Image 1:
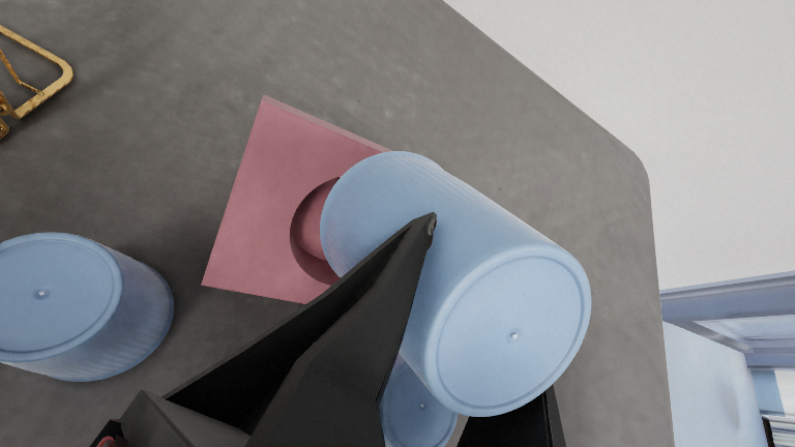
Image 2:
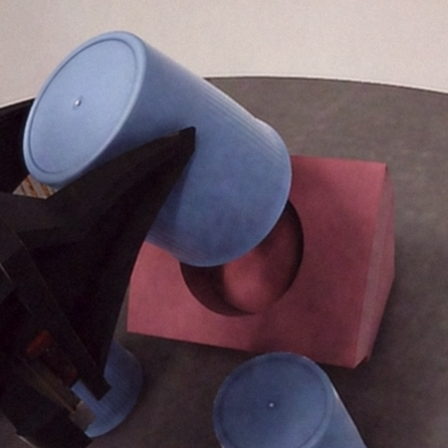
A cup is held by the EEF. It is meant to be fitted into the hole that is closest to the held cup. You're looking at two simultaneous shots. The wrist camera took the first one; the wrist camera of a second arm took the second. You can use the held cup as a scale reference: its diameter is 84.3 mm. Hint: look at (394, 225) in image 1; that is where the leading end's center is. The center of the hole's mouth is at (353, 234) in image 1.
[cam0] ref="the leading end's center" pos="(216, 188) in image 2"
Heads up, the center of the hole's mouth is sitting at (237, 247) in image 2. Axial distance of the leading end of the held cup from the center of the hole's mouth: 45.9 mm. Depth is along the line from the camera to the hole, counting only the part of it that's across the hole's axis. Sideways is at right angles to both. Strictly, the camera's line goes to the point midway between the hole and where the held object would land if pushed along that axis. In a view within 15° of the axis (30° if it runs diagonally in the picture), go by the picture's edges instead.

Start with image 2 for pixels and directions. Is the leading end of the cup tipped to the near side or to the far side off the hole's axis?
near side
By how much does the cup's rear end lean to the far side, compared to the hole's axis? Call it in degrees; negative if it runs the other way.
3.1
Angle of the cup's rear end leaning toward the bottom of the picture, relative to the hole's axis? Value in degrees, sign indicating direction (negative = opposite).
-5.1
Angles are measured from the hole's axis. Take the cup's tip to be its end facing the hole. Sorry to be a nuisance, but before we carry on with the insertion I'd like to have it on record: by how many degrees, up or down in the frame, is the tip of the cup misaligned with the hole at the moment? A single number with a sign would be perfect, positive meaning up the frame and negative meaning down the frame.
-5.1°
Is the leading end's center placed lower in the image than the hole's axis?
no
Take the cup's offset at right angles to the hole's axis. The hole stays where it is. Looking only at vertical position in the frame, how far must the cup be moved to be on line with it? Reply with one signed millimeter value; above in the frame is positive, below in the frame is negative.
-29 mm
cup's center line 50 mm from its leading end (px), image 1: (430, 259)
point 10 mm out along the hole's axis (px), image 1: (356, 240)
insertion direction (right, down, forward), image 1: [-0.32, -0.39, 0.87]
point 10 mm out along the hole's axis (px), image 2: (230, 246)
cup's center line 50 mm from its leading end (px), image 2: (164, 156)
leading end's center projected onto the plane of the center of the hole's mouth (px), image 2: (249, 202)
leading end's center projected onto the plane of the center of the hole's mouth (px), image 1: (374, 199)
